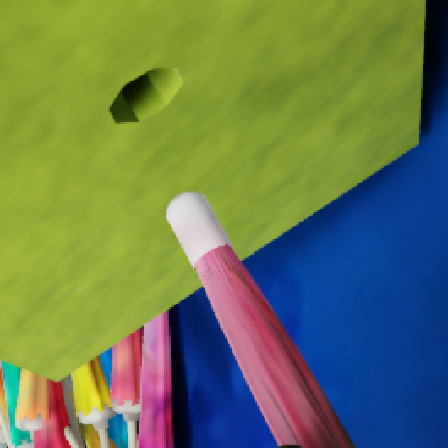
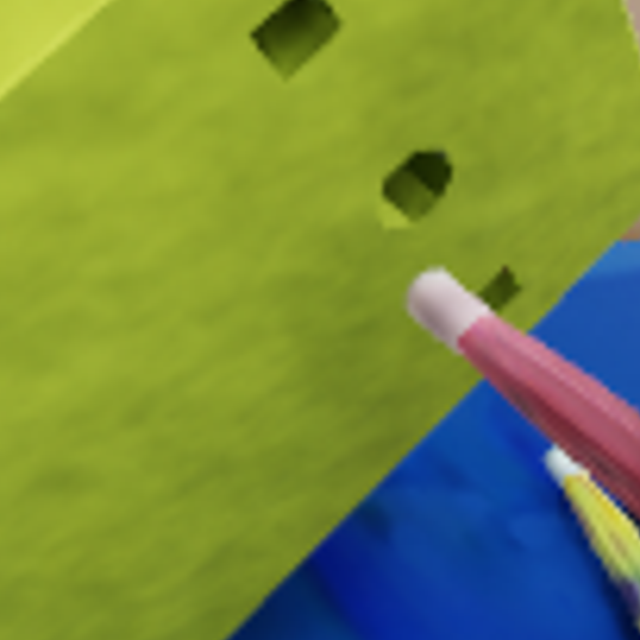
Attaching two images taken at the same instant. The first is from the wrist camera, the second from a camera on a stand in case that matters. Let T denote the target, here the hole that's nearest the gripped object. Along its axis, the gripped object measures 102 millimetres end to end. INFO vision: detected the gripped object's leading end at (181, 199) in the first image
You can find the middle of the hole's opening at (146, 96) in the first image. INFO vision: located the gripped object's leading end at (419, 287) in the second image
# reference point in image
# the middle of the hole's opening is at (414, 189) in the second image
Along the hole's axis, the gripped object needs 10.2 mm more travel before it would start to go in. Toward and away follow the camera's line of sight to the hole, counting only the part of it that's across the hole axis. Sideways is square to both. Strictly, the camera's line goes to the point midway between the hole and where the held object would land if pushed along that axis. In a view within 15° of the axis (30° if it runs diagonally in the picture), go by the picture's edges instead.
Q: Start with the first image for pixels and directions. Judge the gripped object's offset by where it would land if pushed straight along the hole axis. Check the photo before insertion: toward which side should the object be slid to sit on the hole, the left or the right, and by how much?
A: The right, 3.0 mm

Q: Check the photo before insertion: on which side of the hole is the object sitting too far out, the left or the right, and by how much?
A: The left, 3.0 mm

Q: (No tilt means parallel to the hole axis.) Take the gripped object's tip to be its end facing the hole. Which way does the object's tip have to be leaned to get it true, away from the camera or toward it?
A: Toward

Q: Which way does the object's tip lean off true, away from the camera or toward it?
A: Away

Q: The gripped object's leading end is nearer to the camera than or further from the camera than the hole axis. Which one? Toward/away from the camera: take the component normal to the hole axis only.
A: Further

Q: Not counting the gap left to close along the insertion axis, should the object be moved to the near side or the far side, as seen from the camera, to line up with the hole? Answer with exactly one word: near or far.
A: near

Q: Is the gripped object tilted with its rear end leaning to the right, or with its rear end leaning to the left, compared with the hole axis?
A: Left

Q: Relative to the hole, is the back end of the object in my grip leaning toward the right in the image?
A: No
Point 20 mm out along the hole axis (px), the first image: (237, 235)
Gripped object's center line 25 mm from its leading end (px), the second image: (608, 440)
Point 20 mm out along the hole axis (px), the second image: (551, 310)
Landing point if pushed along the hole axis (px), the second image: (351, 224)
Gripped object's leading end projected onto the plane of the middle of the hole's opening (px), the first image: (140, 133)
